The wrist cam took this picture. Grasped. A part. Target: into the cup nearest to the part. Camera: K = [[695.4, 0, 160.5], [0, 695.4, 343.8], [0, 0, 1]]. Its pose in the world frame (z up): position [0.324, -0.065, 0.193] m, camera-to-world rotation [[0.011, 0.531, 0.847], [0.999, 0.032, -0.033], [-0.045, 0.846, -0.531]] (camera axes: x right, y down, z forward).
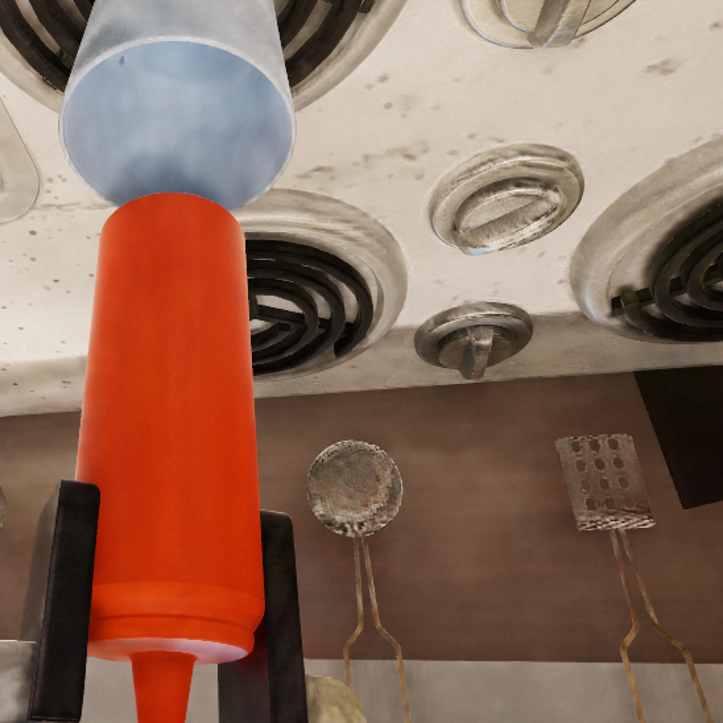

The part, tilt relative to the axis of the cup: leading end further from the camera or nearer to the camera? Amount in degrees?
0.5 degrees further

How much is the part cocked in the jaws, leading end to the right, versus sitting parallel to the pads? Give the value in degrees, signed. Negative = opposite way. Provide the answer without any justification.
-0.9

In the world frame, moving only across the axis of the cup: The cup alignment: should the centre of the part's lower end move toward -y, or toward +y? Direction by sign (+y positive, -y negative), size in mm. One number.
0.6

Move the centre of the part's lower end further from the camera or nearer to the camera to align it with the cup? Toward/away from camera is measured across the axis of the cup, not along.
nearer

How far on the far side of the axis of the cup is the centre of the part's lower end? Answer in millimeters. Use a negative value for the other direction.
24.8

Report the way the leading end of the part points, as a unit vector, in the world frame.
[0.01, -0.02, -1.00]

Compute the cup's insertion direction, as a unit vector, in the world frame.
[0.00, 0.00, -1.00]

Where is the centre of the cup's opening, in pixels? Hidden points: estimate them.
(175, 141)

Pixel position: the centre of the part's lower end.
(172, 240)

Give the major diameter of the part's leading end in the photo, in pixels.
144

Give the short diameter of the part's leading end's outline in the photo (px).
96

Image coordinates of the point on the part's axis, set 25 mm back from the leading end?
(170, 331)

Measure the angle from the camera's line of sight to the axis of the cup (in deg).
41.7

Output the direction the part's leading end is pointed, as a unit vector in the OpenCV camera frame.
[0.03, -0.84, 0.54]

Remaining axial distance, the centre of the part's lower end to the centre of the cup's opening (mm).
5.0 mm
